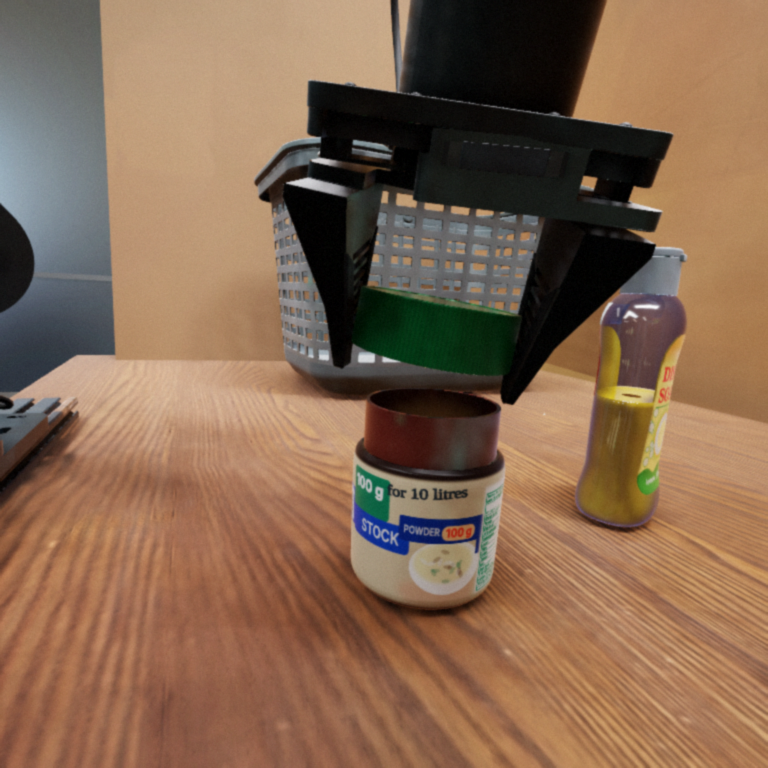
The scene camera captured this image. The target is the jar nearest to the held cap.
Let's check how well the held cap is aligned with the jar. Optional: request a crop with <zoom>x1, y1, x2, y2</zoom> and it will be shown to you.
<zoom>320, 270, 560, 510</zoom>
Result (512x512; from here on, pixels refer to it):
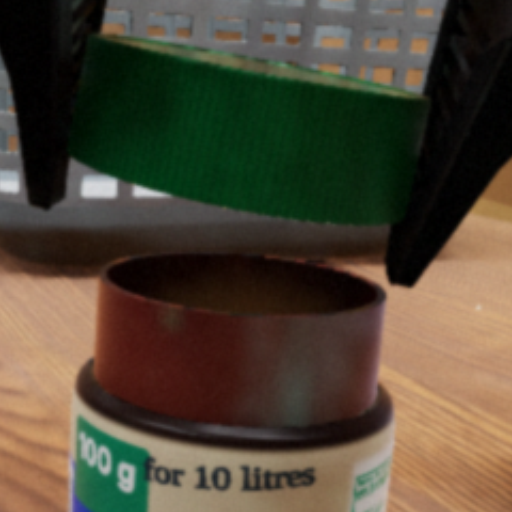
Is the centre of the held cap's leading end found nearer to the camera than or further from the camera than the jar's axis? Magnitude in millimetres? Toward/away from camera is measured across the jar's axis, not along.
3.4 mm nearer
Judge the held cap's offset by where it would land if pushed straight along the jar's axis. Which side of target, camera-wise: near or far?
Near.
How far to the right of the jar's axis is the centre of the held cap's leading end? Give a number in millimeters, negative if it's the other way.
-2.7
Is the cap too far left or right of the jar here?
left
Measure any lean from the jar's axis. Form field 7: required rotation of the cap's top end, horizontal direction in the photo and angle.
Left, 8°
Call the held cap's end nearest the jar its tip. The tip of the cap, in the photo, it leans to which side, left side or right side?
left
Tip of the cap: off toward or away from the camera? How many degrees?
Away, 2°
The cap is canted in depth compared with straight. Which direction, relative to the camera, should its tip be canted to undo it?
Toward the camera
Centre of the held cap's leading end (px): (234, 179)
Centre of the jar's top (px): (240, 280)
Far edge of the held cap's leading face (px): (237, 157)
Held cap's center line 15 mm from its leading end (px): (249, 104)
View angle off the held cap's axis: 81°
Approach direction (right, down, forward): [-0.05, 0.98, 0.18]
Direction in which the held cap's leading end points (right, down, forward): [-0.18, 0.96, 0.23]
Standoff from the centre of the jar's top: 21.3 mm
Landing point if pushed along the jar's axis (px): (226, 282)
